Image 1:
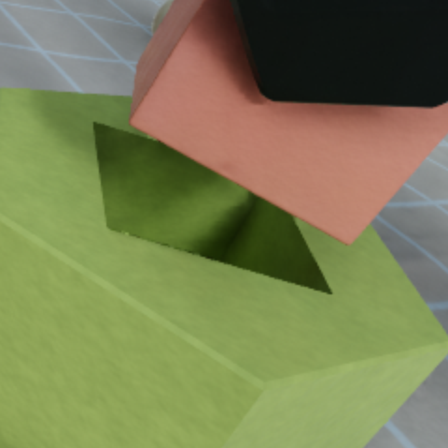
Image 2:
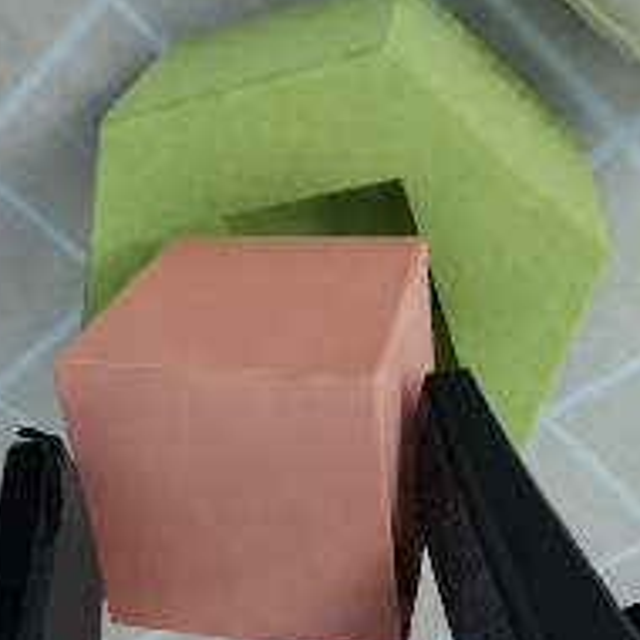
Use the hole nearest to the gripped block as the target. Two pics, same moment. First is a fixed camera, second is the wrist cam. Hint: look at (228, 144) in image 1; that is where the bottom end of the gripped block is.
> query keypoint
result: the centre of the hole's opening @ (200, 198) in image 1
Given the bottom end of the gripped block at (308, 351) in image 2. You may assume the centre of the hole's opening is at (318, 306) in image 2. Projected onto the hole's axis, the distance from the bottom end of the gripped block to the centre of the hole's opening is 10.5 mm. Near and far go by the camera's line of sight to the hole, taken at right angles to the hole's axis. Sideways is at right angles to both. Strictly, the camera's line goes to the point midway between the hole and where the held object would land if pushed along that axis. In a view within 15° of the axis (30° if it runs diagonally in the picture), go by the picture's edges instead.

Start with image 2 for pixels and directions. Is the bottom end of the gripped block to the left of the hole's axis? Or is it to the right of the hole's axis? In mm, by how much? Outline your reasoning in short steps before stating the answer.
Leading end at (308, 351), hole at (318, 306)
Gap along the axis ≈ 10.5 mm
Pushed straight in, it lands at (319, 308)
Its miss has a component of 2.1 px to the right
Scale that way ≈ 6.75 px/mm
Offset = 2.1 / 6.75 = 0.3 mm
Answer: Right, 0.3 mm

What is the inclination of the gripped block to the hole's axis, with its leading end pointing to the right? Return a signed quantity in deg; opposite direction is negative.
6

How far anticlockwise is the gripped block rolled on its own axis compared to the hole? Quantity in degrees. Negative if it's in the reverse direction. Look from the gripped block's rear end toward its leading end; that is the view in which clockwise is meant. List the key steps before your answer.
Across its leading end, its midline runs from (193, 346) to (434, 355)
Matched to the hole, that would run from (198, 366) to (430, 334)
So it's rolled about 11° clockwise
Answer: -11

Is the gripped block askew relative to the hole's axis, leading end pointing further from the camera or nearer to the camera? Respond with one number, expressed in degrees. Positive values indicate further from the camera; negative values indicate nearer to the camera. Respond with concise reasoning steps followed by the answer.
If it were straight, the gripped block would be seen about 38° from end-on
It's seen about 33° from end-on
Its rear end leans 38 - 33 = 5° nearer to the camera, so its leading end points further from the camera
Answer: 5
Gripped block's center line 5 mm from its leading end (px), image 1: (246, 118)
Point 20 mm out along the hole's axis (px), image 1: (259, 91)
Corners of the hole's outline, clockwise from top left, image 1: (92, 120), (270, 175), (335, 296), (105, 228)
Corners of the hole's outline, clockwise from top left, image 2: (166, 228), (400, 176), (466, 384), (249, 415)
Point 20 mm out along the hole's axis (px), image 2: (295, 394)
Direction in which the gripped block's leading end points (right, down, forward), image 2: [0.28, -0.35, 0.89]
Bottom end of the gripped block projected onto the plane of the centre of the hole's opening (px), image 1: (198, 198)
